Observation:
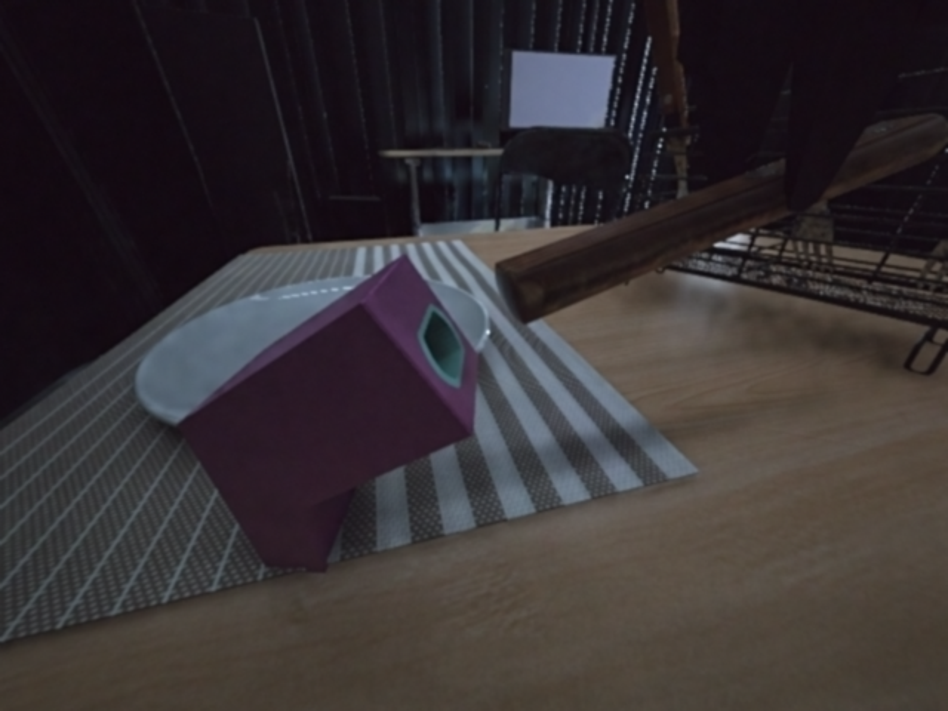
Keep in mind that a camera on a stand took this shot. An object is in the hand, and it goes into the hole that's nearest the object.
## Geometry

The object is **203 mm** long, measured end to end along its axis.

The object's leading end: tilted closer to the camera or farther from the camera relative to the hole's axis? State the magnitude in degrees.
Closer, 17°
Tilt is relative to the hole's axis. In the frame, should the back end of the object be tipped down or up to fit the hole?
up
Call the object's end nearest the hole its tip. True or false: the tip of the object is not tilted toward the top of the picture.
False
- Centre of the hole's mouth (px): (444, 343)
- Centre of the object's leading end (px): (501, 295)
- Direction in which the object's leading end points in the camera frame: [-0.94, 0.35, -0.01]
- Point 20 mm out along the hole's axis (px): (516, 303)
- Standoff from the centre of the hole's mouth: 17.7 mm
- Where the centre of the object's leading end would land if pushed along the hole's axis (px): (437, 331)
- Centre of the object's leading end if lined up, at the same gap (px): (507, 308)
